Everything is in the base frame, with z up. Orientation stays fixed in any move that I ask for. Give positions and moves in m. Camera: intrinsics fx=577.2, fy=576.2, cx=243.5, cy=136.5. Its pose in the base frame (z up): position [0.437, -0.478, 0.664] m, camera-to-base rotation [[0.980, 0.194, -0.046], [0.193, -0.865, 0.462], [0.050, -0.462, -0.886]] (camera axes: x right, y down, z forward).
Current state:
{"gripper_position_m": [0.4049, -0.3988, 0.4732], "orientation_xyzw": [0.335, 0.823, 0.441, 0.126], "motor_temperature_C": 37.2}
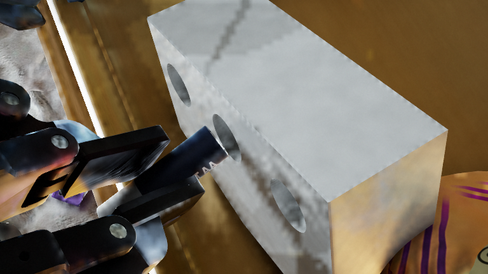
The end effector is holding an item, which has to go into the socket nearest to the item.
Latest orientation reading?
[0.335, 0.823, 0.441, 0.126]
